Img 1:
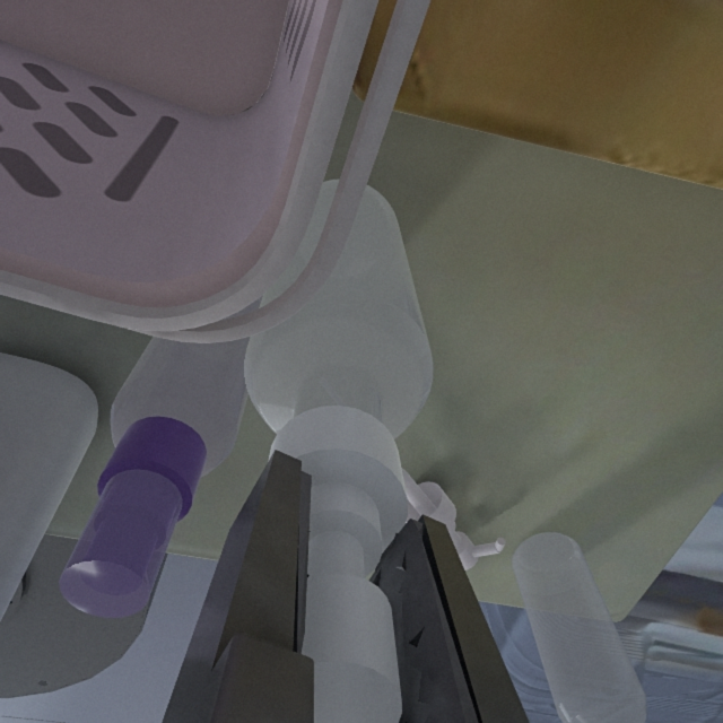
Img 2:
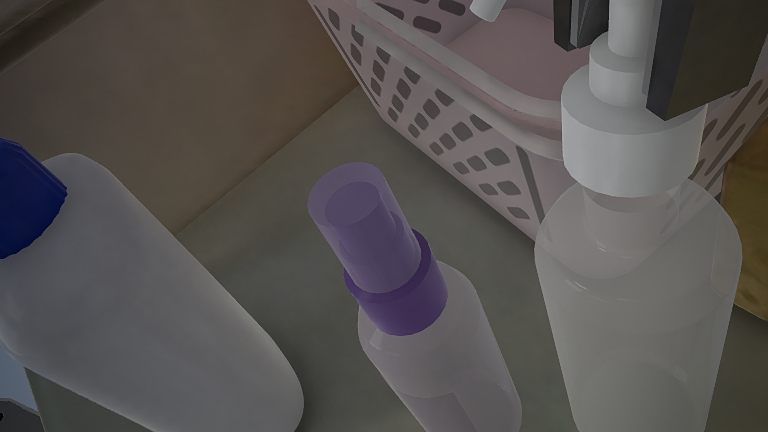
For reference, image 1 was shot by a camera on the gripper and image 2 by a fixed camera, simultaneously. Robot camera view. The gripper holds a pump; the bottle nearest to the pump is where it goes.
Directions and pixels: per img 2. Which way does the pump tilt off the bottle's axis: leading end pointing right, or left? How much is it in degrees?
2.0° left
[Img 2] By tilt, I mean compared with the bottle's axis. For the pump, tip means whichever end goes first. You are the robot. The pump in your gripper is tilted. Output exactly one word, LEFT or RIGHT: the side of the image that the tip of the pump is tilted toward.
LEFT
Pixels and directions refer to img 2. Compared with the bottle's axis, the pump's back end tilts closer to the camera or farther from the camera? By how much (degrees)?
5.7° farther
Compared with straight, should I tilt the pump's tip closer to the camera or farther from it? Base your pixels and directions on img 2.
Farther from the camera.
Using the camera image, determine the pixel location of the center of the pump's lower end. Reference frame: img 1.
x=334, y=461
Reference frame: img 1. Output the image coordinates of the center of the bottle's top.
x=338, y=406
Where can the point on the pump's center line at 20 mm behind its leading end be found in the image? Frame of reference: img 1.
x=331, y=533
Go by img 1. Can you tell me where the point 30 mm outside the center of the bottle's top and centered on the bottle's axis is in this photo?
x=336, y=503
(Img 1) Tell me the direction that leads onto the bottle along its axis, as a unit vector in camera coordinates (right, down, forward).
[-0.02, -0.51, 0.86]
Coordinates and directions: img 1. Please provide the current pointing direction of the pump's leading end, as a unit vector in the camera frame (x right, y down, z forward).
[-0.01, -0.41, 0.91]
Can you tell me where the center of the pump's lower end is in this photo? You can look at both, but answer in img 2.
x=628, y=154
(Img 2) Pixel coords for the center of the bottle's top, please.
x=631, y=215
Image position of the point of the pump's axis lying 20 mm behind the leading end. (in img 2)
x=630, y=70
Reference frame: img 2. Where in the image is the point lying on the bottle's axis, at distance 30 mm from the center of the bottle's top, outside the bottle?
x=628, y=118
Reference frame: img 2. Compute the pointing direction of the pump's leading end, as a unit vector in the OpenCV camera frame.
[0.26, 0.67, 0.69]
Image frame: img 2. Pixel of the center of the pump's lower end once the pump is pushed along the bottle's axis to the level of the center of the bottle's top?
x=629, y=212
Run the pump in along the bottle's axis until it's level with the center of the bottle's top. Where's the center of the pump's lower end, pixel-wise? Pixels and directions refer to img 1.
x=336, y=404
